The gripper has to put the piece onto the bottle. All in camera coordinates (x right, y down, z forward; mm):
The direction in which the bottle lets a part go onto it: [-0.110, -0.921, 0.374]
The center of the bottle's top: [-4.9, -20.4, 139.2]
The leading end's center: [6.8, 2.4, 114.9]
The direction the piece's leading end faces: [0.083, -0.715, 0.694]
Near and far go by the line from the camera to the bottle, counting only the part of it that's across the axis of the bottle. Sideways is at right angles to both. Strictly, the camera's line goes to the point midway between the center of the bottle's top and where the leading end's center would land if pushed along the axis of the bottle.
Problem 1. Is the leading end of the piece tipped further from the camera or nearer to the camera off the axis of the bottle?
Further
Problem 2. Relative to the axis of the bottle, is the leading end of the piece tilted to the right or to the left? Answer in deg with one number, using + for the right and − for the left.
9
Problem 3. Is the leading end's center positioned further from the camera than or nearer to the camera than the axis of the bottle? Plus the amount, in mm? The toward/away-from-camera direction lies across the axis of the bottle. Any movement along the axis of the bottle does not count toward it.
Nearer, 13.3 mm
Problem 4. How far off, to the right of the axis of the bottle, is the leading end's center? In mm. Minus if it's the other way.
9.2
